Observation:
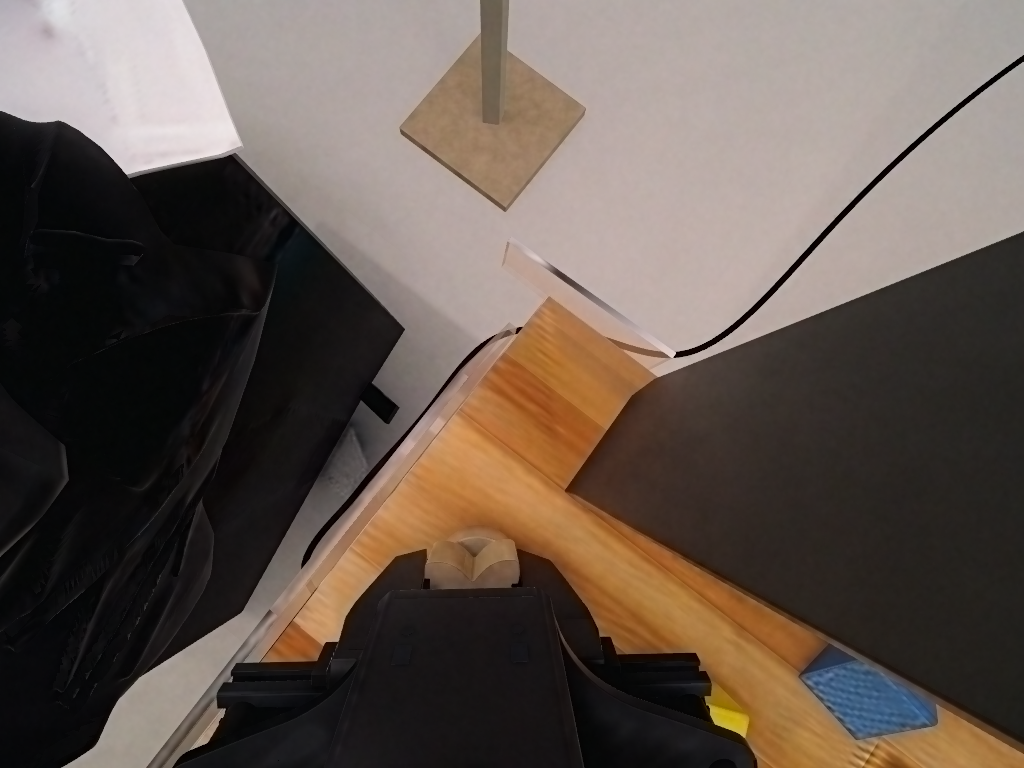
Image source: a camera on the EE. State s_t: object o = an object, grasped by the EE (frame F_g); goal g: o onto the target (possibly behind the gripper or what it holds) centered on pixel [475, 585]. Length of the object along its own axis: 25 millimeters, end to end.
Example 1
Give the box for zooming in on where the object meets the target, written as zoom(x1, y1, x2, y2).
zoom(380, 470, 590, 680)
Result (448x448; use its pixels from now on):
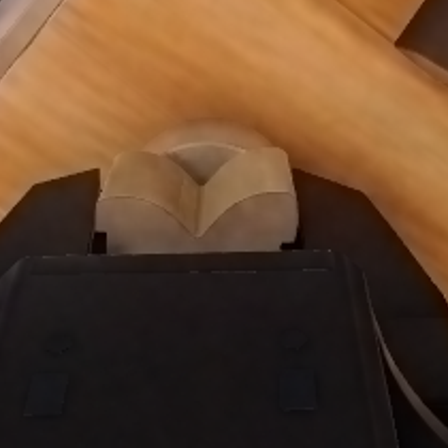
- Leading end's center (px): (202,237)
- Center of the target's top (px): (204,245)
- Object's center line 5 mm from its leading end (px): (201,248)
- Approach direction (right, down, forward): [-0.04, 0.12, 0.99]
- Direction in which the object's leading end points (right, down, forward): [-0.04, 0.06, 1.00]
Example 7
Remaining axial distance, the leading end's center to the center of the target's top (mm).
Unclear when looking along the axis: roughly 0 to 10 mm. A side view would settle it.
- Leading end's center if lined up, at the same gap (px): (204,251)
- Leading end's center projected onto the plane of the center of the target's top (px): (203,232)
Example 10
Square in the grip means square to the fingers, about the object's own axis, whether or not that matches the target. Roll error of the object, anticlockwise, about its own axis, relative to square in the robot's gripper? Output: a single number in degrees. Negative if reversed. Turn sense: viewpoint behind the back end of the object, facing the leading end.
1
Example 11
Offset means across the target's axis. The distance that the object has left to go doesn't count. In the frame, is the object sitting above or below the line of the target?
Above
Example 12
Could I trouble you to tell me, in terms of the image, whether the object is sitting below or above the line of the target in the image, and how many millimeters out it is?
Above, 2 mm
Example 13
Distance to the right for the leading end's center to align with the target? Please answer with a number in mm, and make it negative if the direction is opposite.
0
